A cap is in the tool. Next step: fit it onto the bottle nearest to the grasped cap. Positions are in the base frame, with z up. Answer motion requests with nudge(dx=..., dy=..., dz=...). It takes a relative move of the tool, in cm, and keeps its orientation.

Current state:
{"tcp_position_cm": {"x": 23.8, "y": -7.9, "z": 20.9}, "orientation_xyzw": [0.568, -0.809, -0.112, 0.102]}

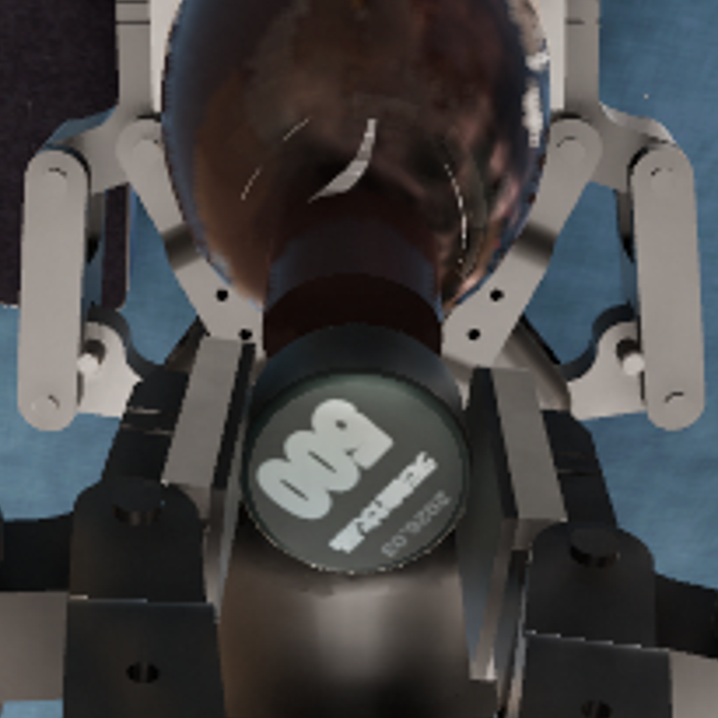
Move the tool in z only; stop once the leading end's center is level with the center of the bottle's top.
nudge(dx=0.0, dy=0.0, dz=-1.1)
